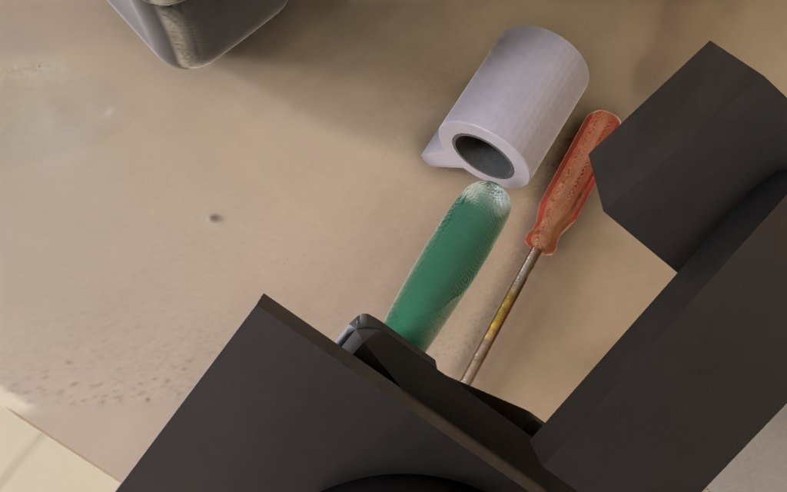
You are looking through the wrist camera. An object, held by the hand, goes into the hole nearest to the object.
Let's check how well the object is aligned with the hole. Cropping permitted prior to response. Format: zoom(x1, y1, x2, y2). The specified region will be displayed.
zoom(360, 50, 620, 310)
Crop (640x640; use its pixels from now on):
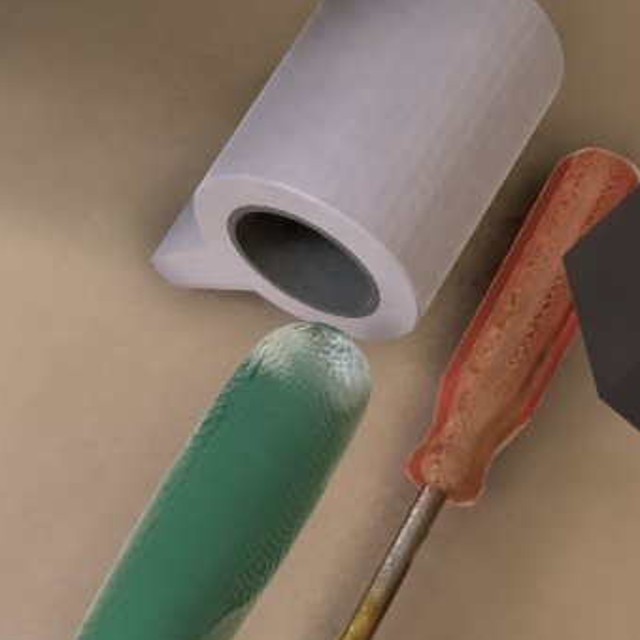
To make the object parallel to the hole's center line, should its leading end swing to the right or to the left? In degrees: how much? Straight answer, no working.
0°
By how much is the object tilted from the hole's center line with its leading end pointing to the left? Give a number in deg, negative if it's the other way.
0
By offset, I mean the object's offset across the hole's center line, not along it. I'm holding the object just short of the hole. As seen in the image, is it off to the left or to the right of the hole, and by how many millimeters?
To the right, 11 mm
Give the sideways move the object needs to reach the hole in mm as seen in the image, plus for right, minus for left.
-11 mm
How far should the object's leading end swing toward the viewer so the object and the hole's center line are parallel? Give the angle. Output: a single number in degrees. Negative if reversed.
6
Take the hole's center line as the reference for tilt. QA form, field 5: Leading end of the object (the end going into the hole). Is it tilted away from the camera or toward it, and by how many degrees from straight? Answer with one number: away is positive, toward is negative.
6°
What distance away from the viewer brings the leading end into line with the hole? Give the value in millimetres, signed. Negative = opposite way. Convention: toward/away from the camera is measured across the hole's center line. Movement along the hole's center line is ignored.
0
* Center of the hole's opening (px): (302, 263)
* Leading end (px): (336, 337)
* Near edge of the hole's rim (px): (319, 232)
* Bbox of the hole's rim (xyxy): [234, 211, 371, 312]
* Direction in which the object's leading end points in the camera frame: [0.53, -0.80, 0.30]
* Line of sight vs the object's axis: 62°
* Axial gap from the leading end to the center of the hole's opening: 8 mm
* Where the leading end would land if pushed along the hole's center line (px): (360, 298)
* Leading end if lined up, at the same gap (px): (278, 301)
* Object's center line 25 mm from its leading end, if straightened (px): (256, 467)
